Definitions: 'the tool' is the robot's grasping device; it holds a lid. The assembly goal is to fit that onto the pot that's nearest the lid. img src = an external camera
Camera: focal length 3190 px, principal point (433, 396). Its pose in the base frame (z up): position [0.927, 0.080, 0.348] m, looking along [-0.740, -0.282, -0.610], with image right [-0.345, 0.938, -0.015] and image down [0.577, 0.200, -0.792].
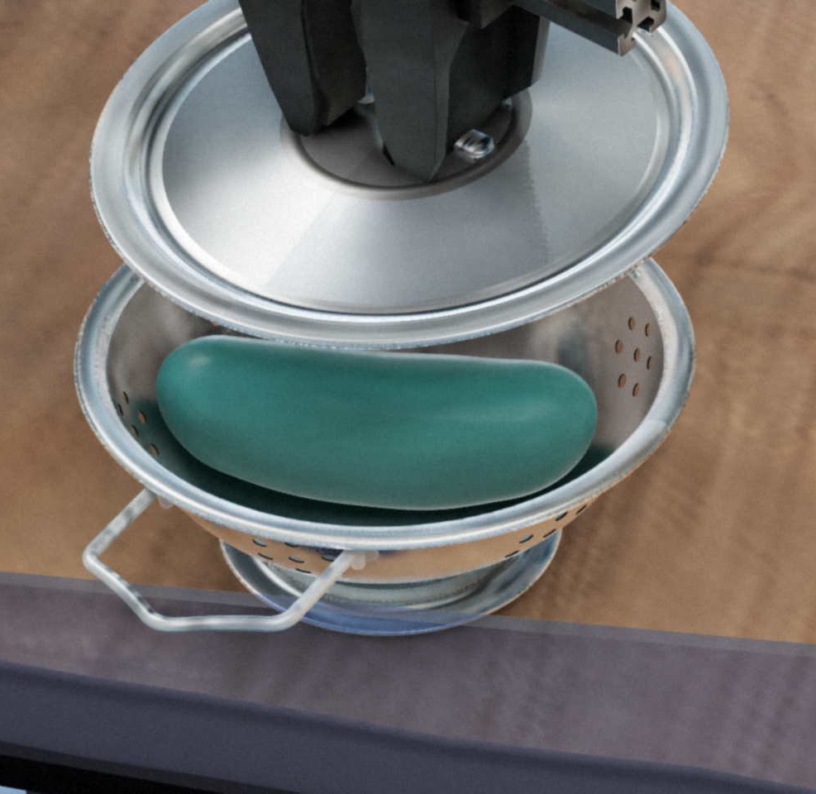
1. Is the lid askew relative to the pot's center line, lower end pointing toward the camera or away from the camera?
Away
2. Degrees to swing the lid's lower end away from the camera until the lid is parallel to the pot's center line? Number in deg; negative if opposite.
-6
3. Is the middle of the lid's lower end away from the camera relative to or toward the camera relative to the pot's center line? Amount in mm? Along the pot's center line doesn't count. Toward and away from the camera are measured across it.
Away, 6.5 mm
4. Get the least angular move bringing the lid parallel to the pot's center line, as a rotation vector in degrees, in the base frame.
[-3, -7, 0]
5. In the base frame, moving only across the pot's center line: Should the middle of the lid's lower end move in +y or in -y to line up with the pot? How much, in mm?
-y, 1.9 mm
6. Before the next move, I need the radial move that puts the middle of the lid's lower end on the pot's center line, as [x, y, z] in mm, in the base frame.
[7.7, -1.9, 0.0]
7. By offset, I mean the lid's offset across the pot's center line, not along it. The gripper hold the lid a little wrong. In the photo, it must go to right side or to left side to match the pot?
Left side
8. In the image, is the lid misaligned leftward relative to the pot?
No
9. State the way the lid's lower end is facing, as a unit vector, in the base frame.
[-0.13, 0.05, -0.99]
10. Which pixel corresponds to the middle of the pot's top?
(385, 341)
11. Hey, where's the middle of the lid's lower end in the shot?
(408, 139)
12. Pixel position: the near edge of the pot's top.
(389, 543)
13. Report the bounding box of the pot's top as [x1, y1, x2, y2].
[73, 168, 695, 542]
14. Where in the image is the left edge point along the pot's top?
(71, 349)
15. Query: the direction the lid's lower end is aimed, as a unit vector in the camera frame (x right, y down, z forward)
[0.11, 0.72, 0.68]
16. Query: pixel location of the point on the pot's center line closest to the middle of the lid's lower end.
(379, 163)
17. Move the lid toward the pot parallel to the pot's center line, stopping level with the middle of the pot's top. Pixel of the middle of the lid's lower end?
(412, 316)
